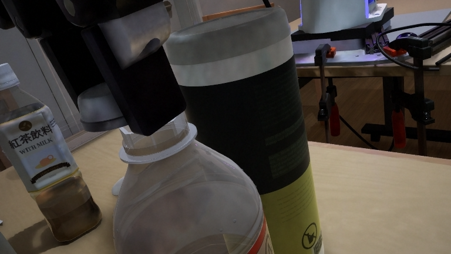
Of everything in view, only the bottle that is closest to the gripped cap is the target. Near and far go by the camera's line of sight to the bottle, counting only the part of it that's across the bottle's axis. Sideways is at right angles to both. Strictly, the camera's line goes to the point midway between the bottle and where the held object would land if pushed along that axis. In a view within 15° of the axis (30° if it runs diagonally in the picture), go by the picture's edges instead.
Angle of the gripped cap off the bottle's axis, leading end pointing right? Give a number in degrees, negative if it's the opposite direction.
-1
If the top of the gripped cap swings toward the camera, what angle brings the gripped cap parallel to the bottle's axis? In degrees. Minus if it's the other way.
0
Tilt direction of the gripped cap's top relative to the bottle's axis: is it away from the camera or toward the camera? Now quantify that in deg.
0°
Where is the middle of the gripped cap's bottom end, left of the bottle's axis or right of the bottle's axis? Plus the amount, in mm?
Left, 8.9 mm
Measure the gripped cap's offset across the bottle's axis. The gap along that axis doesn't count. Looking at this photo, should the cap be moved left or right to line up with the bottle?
It should be moved right.
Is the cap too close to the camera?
No.
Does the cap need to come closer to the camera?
Yes.
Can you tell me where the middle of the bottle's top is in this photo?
(150, 118)
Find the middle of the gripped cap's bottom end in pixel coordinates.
(123, 114)
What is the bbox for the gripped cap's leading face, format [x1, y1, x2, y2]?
[83, 99, 161, 132]
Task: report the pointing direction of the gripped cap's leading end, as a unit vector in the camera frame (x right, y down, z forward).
[0.22, 0.89, 0.39]
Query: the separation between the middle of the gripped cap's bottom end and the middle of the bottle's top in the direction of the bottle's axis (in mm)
3.9 mm
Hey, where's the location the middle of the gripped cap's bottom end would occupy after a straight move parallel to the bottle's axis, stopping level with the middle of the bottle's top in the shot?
(127, 123)
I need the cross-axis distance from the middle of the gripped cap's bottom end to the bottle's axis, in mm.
9.9 mm
